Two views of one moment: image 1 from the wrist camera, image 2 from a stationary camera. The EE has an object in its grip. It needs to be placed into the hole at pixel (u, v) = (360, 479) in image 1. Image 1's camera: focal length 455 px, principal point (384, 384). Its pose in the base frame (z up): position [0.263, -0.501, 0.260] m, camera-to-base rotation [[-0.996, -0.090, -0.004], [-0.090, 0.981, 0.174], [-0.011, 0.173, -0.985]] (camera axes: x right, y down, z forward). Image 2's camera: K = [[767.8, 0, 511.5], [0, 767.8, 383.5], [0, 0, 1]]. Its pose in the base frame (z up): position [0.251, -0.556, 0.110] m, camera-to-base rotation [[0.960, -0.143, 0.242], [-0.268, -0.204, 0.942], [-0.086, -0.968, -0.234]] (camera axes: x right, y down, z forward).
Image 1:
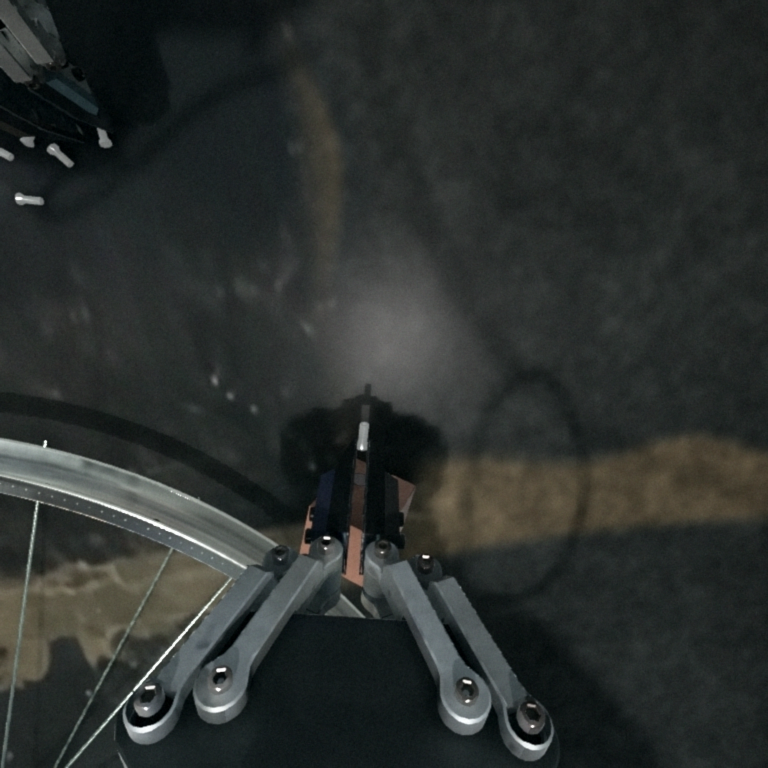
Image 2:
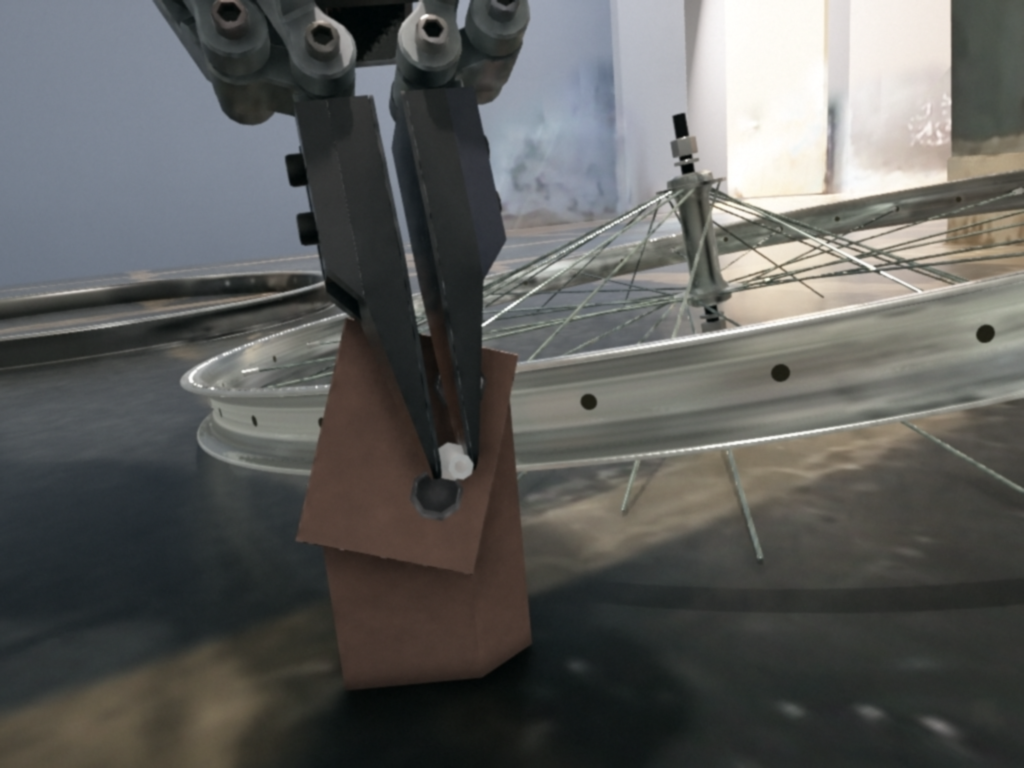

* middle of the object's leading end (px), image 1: (361, 448)
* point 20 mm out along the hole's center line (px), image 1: (369, 444)
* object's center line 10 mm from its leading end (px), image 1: (363, 428)
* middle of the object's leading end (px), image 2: (449, 460)
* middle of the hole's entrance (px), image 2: (436, 494)
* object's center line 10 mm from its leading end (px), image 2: (458, 465)
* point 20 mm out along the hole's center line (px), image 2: (436, 506)
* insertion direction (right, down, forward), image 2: [-0.09, 0.04, 0.99]
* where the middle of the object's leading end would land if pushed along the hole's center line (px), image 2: (448, 454)
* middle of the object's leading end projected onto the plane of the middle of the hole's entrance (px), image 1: (351, 487)
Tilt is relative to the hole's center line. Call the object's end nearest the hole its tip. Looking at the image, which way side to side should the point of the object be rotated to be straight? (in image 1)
Left
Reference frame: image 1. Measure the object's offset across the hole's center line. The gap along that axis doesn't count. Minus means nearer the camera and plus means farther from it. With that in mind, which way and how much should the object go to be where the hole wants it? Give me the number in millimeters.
+7.3 mm
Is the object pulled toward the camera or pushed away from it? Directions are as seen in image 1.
pulled
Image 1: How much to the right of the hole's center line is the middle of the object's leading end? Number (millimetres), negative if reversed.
-2.8
